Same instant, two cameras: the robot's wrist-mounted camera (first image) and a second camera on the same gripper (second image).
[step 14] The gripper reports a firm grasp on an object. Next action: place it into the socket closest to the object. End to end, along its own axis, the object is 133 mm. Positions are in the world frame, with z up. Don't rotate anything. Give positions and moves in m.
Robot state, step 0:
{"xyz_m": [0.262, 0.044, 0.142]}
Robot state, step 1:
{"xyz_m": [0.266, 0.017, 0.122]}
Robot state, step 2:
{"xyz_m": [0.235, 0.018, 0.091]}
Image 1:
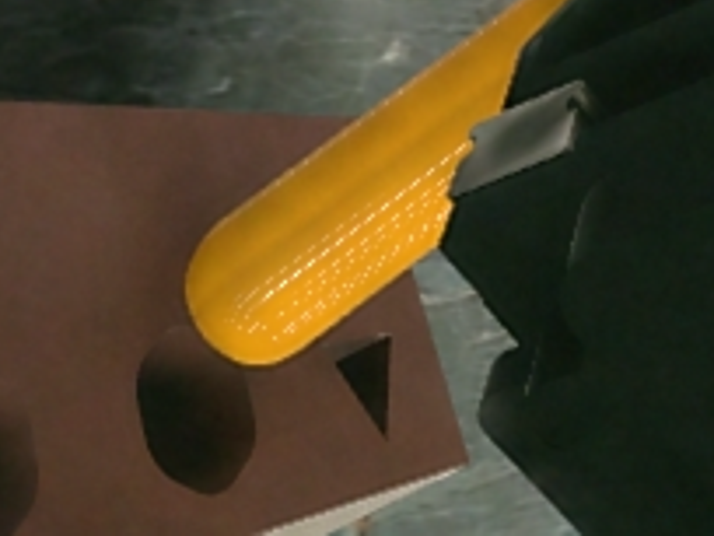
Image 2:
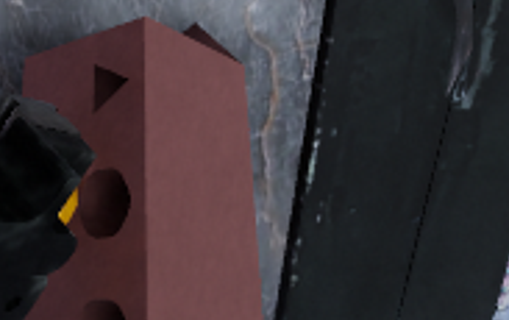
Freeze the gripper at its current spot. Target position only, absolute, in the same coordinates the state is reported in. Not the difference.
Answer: [0.235, 0.018, 0.091]
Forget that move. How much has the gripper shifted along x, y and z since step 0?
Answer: [-0.027, -0.026, -0.051]
